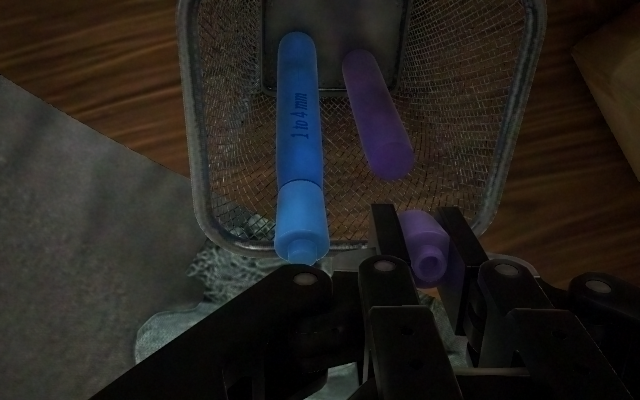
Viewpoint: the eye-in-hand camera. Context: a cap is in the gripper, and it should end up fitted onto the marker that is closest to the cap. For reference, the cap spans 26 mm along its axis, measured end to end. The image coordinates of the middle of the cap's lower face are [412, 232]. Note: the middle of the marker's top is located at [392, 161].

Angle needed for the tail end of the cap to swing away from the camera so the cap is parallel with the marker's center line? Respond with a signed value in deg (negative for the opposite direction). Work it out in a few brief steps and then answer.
If it were straight, the cap would be seen about 40° from end-on
It's seen about 23° from end-on
Its tail end leans 40 - 23 = 17° towards the camera, so its leading end points away from the camera
So: 17
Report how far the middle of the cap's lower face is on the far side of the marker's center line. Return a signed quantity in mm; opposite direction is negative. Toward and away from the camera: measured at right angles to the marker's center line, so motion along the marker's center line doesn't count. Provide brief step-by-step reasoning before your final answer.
Leading end at [412, 232], marker at [392, 161]
Gap along the axis ≈ 28.5 mm
Pushed straight on, it lands at [397, 183]
Its miss has a component of 21.9 px away from the camera
Scale that way ≈ 2.39 px/mm
Offset = 21.9 / 2.39 = 9.2 mm
So: 9.2
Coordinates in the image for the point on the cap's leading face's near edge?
[405, 209]
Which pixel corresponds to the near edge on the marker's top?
[386, 142]
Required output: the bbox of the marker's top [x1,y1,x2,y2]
[369, 141, 415, 180]
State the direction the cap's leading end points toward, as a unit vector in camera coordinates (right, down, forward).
[-0.01, -0.30, 0.95]
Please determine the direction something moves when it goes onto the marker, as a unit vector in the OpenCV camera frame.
[-0.05, -0.57, 0.82]
